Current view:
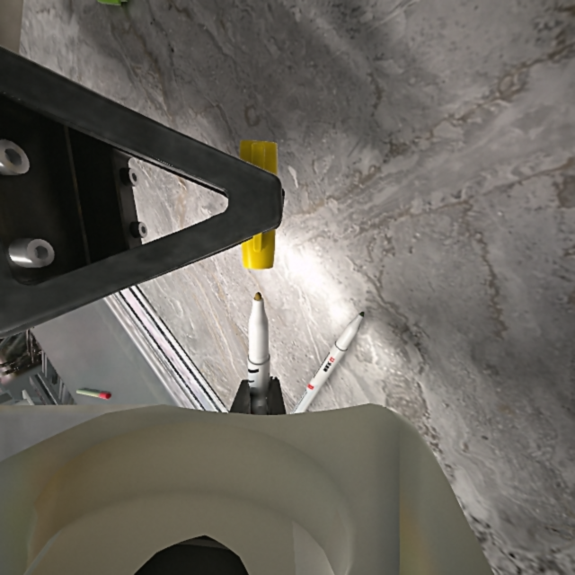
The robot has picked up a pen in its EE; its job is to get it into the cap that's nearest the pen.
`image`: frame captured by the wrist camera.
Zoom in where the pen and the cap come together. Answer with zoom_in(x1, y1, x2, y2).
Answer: zoom_in(210, 240, 330, 360)
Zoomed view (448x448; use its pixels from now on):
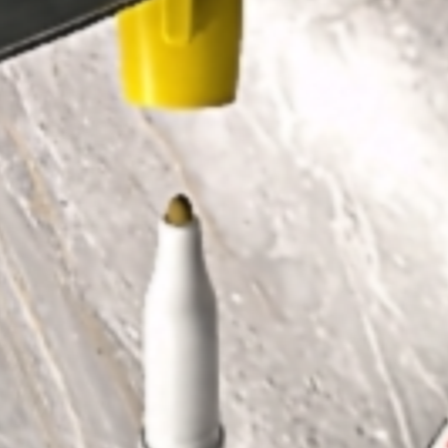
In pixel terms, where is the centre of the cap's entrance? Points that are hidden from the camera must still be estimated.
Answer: [180, 99]
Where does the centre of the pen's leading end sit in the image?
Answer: [180, 195]
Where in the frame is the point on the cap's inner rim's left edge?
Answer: [130, 98]
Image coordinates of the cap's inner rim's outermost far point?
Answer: [180, 91]
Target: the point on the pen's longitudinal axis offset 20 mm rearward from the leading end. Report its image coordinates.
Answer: [181, 351]
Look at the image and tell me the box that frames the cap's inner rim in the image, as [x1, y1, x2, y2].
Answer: [131, 91, 229, 108]
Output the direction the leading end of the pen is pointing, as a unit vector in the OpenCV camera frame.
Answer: [0.05, -0.89, -0.46]
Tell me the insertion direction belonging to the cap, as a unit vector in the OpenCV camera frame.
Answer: [0.03, -0.96, -0.26]
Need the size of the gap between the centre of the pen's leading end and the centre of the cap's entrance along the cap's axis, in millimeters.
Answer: 10
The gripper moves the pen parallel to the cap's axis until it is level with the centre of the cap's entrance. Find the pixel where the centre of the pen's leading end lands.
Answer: [180, 99]
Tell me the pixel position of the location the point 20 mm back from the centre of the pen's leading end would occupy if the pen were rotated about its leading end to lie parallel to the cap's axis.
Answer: [179, 373]
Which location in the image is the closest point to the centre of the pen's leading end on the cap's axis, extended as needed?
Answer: [180, 195]
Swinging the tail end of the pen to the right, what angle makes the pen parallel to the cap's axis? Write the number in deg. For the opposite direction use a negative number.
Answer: -0.6
